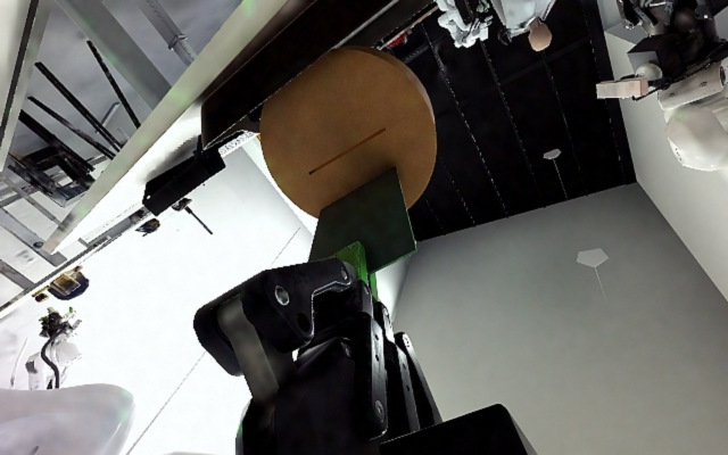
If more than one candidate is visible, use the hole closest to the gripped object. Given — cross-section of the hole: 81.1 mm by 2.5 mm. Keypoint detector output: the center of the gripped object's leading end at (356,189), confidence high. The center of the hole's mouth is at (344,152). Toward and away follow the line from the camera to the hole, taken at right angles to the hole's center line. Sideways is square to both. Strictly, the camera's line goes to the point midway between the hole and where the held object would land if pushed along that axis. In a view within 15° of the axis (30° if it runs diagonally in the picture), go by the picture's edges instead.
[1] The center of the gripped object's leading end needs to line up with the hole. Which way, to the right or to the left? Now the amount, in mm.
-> 24.0 mm left
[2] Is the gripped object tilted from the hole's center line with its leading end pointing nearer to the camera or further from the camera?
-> further
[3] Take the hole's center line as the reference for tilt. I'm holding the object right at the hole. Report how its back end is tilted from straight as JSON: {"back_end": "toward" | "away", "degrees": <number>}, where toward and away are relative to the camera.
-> {"back_end": "toward", "degrees": 5}
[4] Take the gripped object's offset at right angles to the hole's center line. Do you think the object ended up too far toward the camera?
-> No
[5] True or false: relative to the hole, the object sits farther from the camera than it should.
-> True
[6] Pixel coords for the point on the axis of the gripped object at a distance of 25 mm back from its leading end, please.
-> (356,202)
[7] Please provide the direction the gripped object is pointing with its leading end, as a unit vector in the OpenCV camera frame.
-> [0.00, -0.54, 0.84]
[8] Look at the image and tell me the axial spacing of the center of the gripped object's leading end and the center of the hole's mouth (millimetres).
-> 5.9
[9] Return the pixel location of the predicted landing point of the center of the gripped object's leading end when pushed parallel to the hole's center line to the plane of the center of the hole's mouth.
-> (358,186)
